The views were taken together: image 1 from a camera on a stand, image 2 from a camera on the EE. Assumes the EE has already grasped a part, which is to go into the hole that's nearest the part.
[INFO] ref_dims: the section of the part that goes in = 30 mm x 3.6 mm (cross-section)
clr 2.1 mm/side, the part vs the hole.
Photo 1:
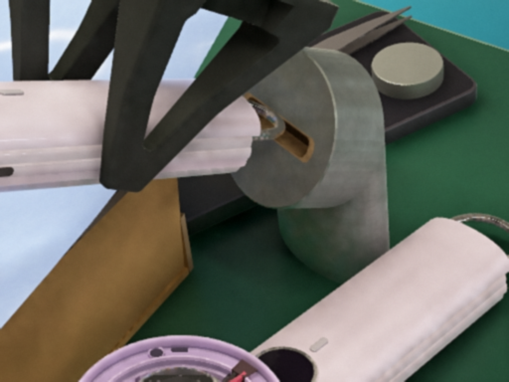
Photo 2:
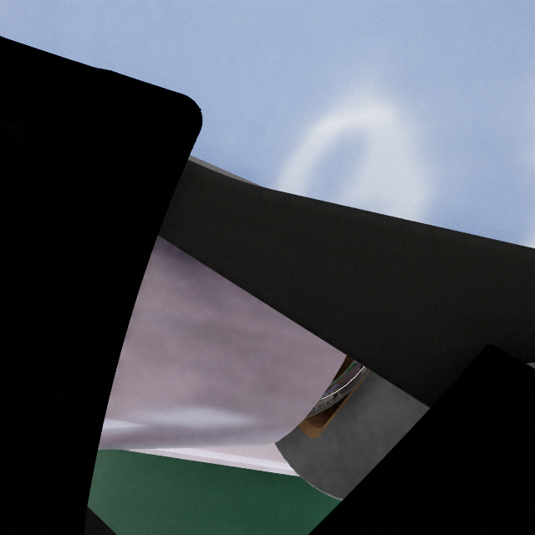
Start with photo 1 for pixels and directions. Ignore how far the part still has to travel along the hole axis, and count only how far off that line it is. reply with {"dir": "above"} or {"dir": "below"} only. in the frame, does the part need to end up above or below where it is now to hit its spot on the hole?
{"dir": "below"}
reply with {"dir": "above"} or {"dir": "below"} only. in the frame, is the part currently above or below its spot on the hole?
{"dir": "above"}
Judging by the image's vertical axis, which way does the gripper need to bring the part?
Down
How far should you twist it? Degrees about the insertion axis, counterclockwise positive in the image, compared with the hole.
-2
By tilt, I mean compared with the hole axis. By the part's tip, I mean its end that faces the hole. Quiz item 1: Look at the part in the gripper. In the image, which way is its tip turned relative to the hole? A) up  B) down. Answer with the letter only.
A
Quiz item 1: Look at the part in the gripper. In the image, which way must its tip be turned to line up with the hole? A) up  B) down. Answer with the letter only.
B
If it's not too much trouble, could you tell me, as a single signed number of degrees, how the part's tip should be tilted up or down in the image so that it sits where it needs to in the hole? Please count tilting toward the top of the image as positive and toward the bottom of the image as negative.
-4°
